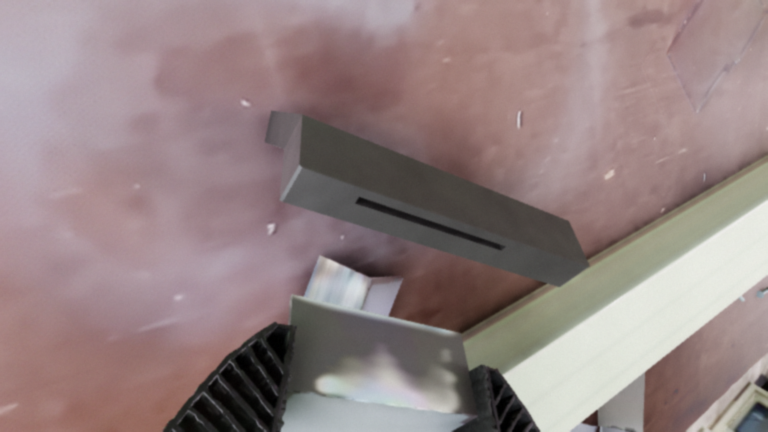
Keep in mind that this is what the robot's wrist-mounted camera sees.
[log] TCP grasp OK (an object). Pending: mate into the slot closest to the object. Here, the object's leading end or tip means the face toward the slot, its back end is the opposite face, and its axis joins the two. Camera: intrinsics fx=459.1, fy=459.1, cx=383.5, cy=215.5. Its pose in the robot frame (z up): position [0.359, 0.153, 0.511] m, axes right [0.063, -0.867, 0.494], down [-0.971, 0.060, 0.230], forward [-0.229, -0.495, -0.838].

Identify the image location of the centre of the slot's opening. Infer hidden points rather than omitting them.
[436, 226]
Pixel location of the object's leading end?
[382, 316]
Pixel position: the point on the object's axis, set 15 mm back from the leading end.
[386, 364]
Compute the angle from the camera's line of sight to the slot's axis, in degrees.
51°
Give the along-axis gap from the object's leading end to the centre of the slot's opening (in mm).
26.7 mm
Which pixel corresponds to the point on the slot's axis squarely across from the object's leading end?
[450, 297]
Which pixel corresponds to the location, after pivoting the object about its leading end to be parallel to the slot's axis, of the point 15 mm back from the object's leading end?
[386, 364]
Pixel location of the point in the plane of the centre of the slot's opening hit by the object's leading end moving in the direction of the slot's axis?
[376, 245]
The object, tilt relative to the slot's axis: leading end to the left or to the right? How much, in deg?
0°
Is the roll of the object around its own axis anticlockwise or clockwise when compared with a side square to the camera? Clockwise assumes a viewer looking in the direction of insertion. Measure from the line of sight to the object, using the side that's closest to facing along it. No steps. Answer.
clockwise
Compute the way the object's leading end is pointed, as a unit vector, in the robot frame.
[0.56, -0.31, -0.77]
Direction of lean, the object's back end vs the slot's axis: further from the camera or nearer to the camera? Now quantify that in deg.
nearer, 1°
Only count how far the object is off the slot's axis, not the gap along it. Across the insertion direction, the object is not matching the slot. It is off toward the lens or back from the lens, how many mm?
Back from the lens, 5.4 mm.
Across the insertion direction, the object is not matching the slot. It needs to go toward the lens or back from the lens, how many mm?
Toward the lens, 5.4 mm.
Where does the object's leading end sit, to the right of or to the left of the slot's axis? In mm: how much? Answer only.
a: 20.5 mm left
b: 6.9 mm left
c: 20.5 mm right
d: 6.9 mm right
a
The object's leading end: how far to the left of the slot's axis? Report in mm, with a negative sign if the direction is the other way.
+20.5
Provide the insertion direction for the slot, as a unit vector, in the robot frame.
[0.56, -0.30, -0.77]
